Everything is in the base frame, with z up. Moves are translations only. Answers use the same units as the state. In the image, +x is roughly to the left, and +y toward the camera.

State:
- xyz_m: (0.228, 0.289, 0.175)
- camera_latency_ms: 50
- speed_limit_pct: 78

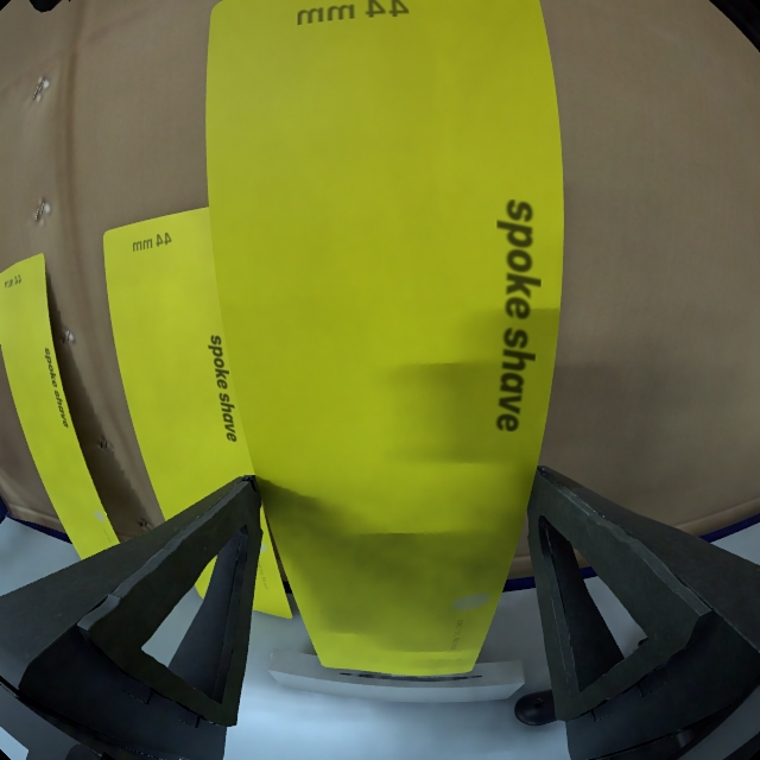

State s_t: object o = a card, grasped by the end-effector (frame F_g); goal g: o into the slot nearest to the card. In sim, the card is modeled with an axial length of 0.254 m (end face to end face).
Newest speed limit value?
78%
